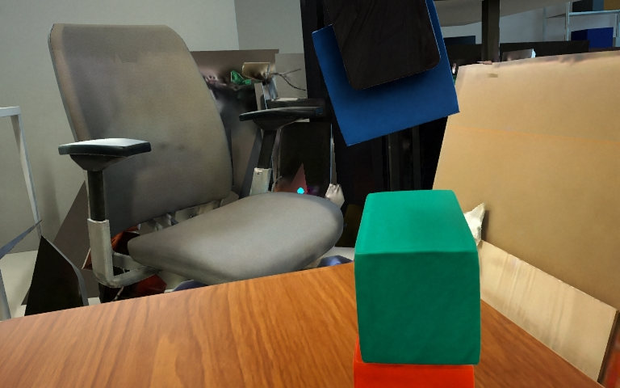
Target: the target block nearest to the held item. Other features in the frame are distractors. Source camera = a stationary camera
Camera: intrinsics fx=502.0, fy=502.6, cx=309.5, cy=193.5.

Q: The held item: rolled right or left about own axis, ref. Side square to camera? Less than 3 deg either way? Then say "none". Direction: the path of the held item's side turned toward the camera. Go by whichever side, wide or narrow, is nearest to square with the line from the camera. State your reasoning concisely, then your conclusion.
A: Across its bottom, its midline runs from x=350, y=135 to x=453, y=103
Square to the camera, that would run from x=349, y=135 to x=453, y=103
So it's rolled about 1° left
Final answer: none
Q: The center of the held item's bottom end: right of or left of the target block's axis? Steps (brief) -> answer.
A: Bottom at x=400, y=119, target block at x=411, y=214
Gap along the axis ≈ 26.9 mm
Pushed straight on, it lands at x=404, y=214
Its miss has a component of 7.6 px left
Scale that way ≈ 3.59 px/mm
Offset = 7.6 / 3.59 = 2.1 mm
Final answer: Left
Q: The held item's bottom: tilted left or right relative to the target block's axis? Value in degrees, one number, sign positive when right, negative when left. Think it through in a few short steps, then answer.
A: Bottom at x=400, y=119
10 mm back along its center line: x=390, y=83
If it were straight, that would be at x=399, y=81
The difference has a component of 8.9 px left
At about 3.81 px/mm, that's 8.9 / 3.81 = 2.3 mm
Its rear end leans asin(2.3 / 10) = 13° that way, so its bottom points right
Final answer: 13
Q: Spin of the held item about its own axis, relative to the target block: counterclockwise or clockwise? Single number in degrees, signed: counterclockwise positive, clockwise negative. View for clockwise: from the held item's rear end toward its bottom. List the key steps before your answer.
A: Across its bottom, its midline runs from x=350, y=135 to x=453, y=103
Matched to the target block, that would run from x=350, y=134 to x=453, y=103
So it's rolled about 0°
Final answer: 0
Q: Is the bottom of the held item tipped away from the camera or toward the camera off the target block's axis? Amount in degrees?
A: Away, 5 deg
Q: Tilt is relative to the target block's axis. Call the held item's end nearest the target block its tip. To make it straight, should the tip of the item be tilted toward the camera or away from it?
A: The tip should be tilted 5° toward the camera.
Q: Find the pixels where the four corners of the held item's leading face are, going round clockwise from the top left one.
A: x=353, y=125, x=447, y=95, x=461, y=112, x=345, y=147
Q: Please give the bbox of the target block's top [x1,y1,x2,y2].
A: [351, 188, 482, 251]
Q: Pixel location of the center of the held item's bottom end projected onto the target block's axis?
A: x=408, y=118
